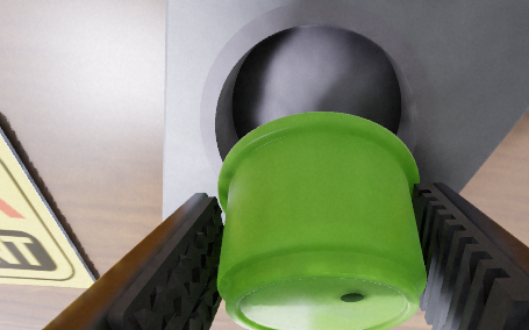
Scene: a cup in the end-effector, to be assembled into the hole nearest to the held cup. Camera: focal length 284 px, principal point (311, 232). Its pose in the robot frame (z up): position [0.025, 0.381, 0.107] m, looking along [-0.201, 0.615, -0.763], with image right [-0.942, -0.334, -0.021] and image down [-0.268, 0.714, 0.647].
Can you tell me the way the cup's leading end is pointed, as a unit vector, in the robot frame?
[0.11, -0.23, -0.97]
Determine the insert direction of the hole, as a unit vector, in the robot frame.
[0.00, 0.00, -1.00]
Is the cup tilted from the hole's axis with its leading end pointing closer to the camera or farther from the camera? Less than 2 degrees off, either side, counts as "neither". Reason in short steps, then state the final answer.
If it were straight, the cup would be seen about 33° from end-on
It's seen about 48° from end-on
Its rear end leans 48 - 33 = 15° farther from the camera, so its leading end points closer to the camera
So: closer
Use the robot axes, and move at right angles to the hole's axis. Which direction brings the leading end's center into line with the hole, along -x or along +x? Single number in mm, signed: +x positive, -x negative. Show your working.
Move right ≈ -0.9 mm, along [-0.94, -0.33, 0.00]
Move farther from the camera ≈ -9.6 mm, along [-0.33, 0.94, 0.00]
x: -0.9 × -0.94 + -9.6 × -0.33 = 4.0 mm
So: 4.0
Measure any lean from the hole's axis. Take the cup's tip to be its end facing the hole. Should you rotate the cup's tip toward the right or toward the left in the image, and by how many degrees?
Toward the right, 2°
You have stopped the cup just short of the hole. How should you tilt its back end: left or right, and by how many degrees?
Left, 2°
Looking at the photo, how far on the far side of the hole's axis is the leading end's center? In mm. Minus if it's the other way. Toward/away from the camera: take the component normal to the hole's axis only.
9.6
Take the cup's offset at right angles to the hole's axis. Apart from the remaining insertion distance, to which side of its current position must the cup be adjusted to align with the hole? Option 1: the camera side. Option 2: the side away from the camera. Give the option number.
1
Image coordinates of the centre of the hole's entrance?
(315, 146)
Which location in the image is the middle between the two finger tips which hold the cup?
(319, 232)
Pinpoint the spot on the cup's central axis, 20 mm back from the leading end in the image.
(320, 265)
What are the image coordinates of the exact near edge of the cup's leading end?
(321, 109)
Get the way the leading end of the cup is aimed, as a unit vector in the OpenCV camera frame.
[-0.01, -0.82, 0.57]
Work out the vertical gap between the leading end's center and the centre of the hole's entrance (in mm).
10.2
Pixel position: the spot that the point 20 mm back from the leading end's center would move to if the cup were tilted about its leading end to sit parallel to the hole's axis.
(317, 251)
